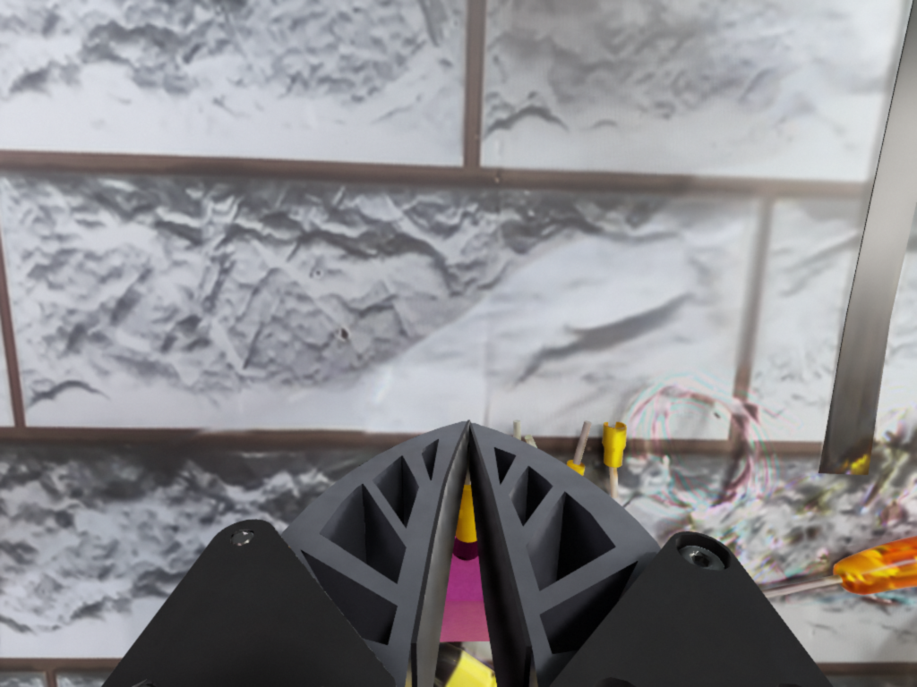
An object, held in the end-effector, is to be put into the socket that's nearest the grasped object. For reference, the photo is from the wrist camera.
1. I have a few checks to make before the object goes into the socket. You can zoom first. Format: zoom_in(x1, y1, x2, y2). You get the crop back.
zoom_in(420, 440, 570, 590)
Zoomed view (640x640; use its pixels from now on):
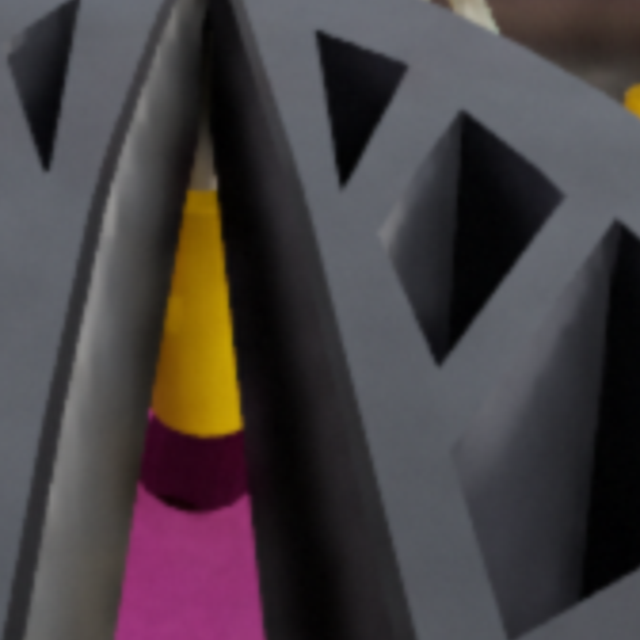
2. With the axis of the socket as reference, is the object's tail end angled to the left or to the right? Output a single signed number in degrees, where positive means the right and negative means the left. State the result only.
-13
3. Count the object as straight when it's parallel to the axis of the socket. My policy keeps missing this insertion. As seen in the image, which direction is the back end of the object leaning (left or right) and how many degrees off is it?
Left, 13 degrees
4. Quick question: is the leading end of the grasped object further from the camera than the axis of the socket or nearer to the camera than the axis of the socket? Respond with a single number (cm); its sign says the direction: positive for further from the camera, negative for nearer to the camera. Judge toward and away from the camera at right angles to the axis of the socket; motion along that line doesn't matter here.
0.19
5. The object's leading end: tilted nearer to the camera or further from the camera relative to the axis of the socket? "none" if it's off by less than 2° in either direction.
Nearer
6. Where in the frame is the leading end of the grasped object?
(207, 393)
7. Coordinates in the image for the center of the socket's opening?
(194, 442)
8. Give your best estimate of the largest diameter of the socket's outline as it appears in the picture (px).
143
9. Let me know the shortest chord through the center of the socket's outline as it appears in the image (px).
132
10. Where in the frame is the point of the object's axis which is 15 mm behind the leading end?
(202, 191)
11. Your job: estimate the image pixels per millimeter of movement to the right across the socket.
15.9
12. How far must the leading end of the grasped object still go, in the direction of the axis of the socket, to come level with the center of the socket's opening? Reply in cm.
0.27 cm
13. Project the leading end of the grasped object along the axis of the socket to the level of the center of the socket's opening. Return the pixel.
(201, 415)
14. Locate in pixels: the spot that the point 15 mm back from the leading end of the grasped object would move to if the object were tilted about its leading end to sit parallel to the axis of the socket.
(240, 262)
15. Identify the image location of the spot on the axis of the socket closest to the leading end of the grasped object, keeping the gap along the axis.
(200, 420)
